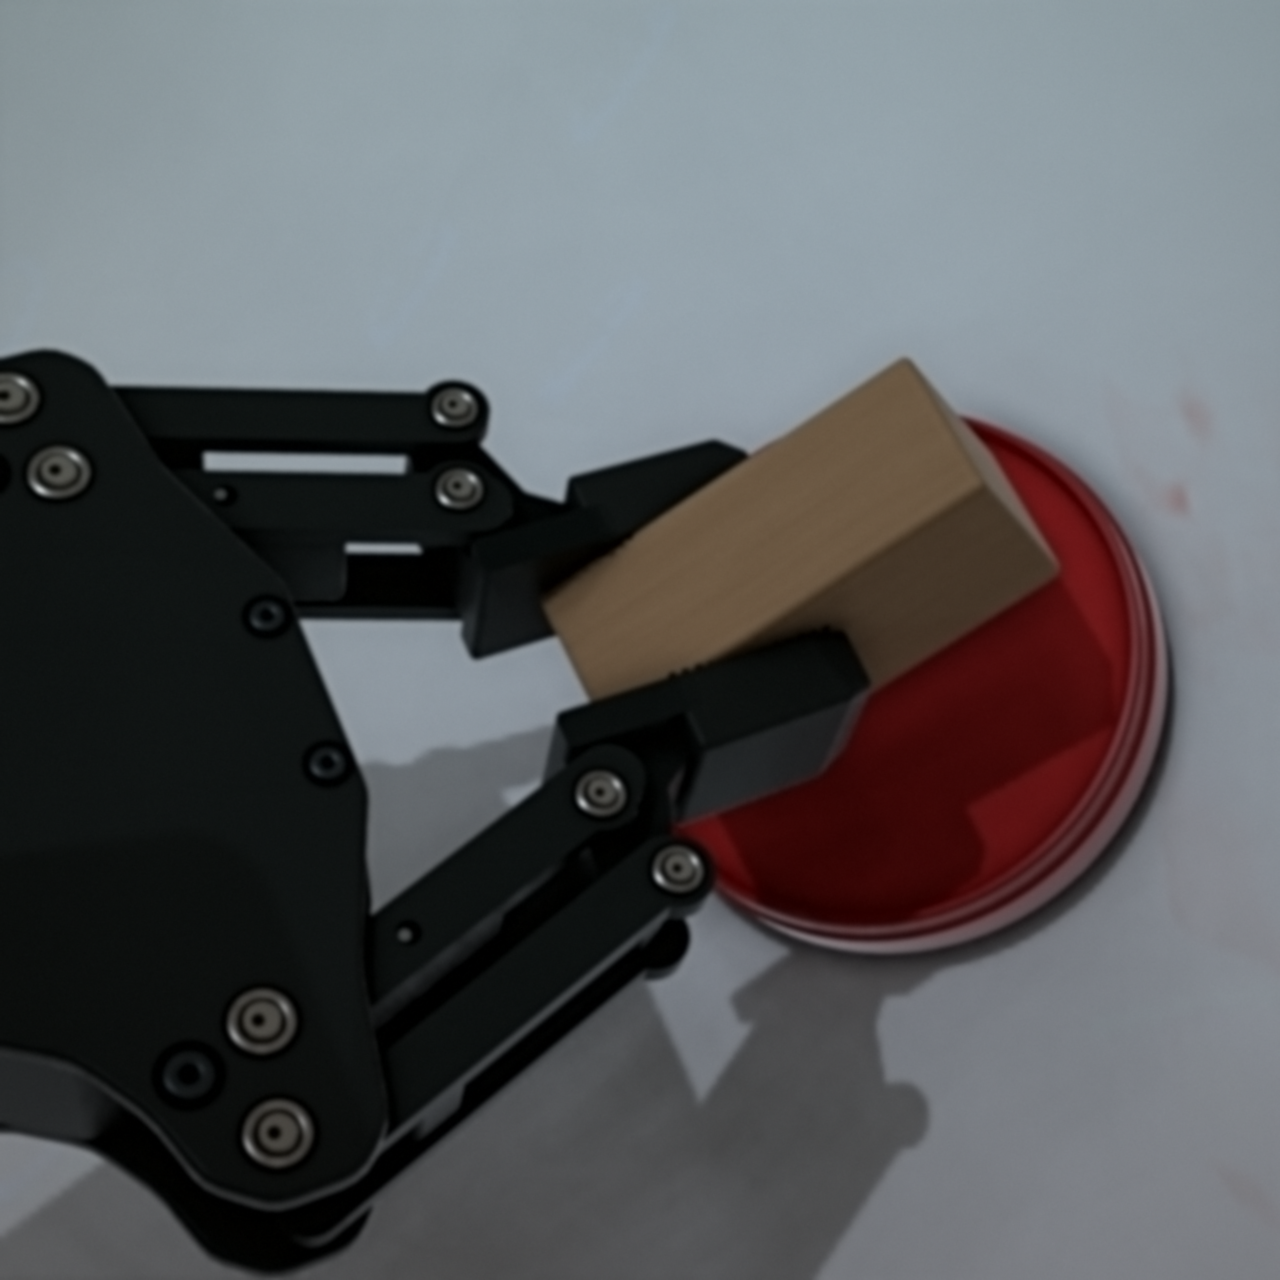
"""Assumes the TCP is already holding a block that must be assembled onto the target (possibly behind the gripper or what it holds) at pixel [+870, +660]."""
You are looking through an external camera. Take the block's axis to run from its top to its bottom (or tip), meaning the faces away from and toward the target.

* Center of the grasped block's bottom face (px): (851, 623)
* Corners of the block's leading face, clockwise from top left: (651, 669), (990, 450), (1065, 573), (715, 794)
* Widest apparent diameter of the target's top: 544 px
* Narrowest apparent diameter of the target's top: 497 px
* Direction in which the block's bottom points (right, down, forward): [0.41, 0.26, 0.88]
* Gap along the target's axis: 19.7 mm
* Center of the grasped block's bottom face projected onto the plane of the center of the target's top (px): (901, 673)
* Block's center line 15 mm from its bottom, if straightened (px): (810, 580)
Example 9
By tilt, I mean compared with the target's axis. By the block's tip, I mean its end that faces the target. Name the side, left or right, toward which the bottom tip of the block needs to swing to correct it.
left
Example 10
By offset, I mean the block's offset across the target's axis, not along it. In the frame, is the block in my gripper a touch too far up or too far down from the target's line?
down
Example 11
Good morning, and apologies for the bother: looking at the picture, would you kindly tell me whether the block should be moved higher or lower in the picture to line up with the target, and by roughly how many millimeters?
Higher, by 2.0 mm
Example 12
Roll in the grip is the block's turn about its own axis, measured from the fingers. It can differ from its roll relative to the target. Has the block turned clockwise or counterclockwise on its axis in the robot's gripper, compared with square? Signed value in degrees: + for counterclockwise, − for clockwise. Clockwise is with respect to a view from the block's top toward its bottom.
0.8
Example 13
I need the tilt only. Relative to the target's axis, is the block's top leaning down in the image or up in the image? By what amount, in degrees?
1.2 degrees down
